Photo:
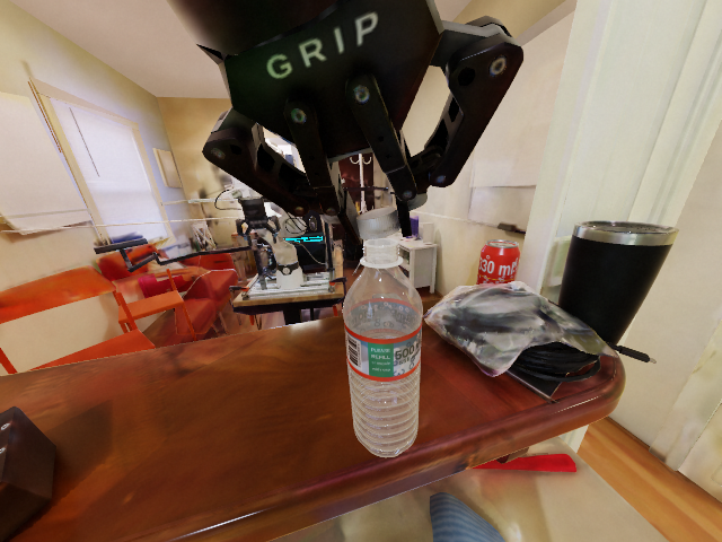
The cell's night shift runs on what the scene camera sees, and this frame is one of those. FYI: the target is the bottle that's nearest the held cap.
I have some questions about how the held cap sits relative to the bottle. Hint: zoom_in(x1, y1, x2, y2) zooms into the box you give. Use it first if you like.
zoom_in(310, 180, 430, 300)
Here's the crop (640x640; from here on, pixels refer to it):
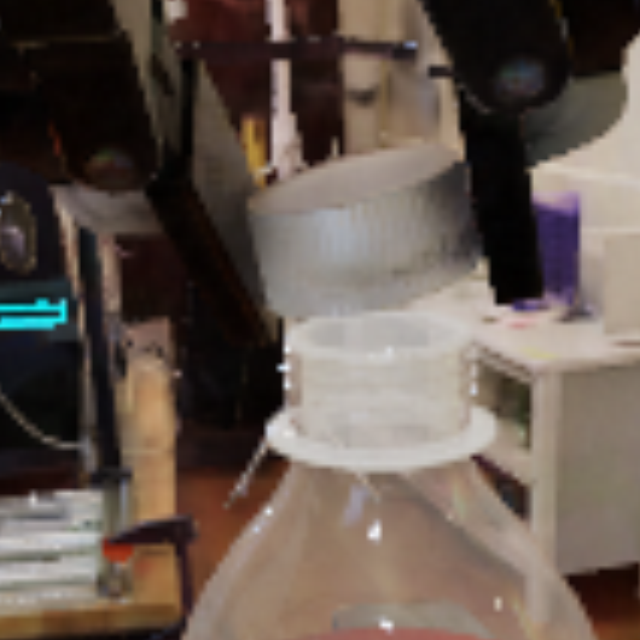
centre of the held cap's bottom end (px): (374, 278)
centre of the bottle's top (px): (378, 329)
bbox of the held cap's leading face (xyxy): [268, 240, 483, 321]
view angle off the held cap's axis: 73°
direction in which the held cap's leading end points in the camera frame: [0.25, 0.87, 0.43]
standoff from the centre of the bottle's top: 6.0 mm
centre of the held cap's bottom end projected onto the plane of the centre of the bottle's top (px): (375, 321)
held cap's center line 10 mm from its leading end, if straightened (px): (373, 206)
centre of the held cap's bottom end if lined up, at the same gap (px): (378, 286)

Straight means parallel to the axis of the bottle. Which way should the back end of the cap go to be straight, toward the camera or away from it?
Away from the camera, by 7°.

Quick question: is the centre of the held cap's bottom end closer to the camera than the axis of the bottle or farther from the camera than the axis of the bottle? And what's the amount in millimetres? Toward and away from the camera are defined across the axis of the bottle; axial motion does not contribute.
Can't tell exactly from this view: somewhere between 5.0 mm closer and 10.0 mm farther. I'd look again from closer, or from another side.

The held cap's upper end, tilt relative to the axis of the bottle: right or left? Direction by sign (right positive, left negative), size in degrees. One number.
-11

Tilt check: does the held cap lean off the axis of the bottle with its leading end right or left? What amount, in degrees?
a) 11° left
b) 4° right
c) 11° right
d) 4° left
c
